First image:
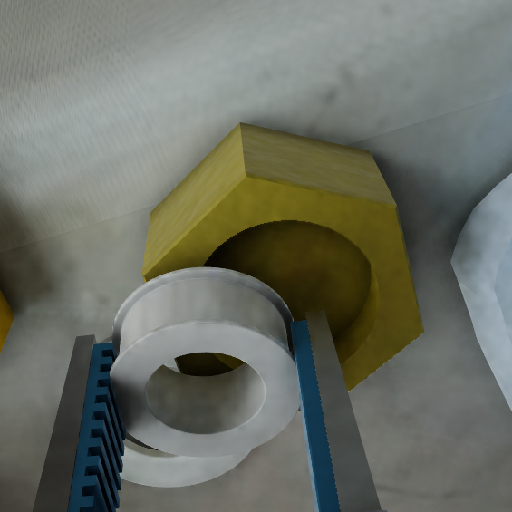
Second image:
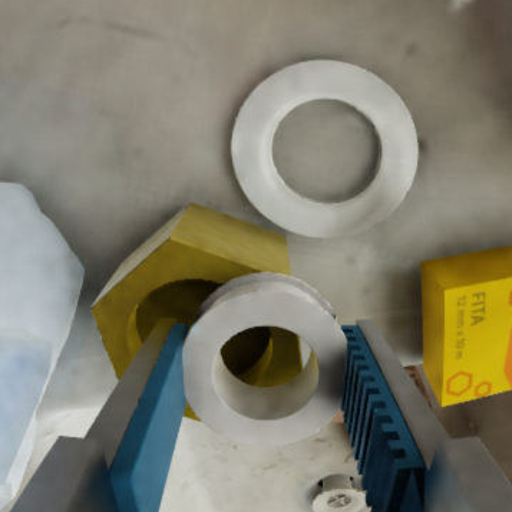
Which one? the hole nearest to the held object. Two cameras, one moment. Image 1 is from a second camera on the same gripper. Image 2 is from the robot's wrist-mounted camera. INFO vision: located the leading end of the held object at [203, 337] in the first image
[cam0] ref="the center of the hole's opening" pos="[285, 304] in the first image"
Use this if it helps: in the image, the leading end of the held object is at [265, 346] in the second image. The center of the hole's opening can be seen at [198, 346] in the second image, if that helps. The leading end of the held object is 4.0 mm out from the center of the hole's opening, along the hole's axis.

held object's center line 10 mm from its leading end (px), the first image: [204, 373]
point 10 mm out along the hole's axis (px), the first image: [289, 331]
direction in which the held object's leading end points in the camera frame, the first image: [0.00, -0.61, 0.79]
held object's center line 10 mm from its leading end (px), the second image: [265, 364]
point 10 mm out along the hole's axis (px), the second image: [192, 370]
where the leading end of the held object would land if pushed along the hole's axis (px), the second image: [265, 337]
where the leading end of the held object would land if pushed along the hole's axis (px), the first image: [203, 326]
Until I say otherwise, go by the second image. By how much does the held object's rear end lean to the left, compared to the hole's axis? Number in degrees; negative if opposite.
1
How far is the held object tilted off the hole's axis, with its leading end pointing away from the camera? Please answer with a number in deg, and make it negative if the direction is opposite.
11
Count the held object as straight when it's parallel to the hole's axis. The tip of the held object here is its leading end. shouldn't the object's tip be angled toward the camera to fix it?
yes
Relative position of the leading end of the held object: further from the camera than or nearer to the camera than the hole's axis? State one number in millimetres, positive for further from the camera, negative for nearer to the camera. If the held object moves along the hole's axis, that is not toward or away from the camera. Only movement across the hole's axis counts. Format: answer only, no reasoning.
-5
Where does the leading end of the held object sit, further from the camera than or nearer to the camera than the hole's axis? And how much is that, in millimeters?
5 mm nearer
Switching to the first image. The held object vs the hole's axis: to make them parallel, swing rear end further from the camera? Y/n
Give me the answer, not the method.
no
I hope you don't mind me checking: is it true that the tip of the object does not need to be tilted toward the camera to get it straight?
Yes
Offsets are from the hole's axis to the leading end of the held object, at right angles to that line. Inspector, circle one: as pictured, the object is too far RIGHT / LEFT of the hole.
Left
